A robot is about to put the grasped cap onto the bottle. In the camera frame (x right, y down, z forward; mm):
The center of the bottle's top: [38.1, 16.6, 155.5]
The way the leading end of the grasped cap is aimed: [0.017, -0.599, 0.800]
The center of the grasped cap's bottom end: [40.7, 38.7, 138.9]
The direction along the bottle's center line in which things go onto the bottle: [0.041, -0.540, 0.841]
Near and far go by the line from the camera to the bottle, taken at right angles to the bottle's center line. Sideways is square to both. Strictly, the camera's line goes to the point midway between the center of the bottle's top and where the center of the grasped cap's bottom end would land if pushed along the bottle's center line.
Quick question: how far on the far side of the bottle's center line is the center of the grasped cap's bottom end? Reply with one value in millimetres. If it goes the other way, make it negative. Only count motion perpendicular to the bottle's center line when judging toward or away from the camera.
10.3

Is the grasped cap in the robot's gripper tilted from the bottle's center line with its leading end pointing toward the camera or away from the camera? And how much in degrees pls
Toward, 4 degrees

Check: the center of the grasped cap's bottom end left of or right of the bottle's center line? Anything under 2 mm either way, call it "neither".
neither
